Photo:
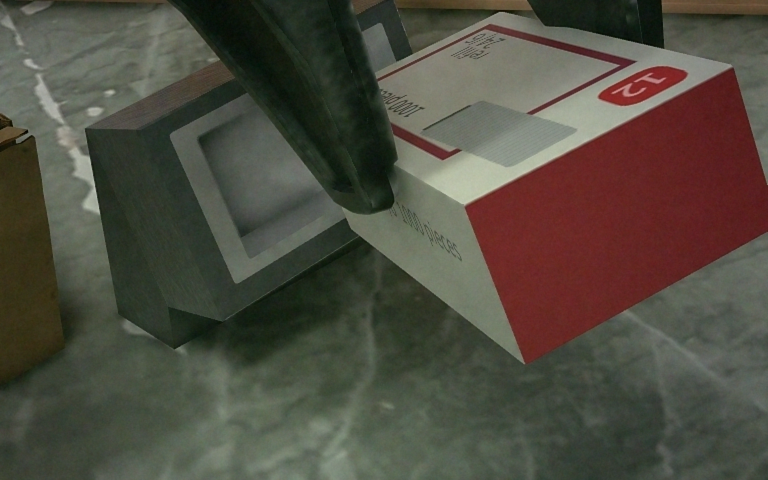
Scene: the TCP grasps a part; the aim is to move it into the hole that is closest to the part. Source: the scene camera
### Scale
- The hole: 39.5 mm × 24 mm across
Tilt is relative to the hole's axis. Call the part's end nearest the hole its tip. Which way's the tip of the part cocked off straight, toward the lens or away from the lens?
Away
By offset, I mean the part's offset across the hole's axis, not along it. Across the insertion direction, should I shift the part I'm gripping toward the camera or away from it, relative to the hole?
I should shift it toward the camera.
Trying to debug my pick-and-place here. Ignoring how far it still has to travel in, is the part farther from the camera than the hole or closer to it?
Farther
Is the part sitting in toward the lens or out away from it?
out
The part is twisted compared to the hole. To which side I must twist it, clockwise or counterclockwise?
Clockwise
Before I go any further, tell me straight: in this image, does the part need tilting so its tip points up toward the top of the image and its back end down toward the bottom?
No
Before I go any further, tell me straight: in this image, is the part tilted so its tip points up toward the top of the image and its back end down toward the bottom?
Yes
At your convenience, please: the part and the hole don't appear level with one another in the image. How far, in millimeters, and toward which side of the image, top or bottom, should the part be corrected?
Toward the bottom, 5.6 mm
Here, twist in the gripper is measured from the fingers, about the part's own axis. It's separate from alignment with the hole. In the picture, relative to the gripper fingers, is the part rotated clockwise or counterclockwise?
It's rotated counterclockwise.
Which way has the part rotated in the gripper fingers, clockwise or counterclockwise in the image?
Counterclockwise
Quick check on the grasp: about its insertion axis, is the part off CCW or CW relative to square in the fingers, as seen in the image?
CCW
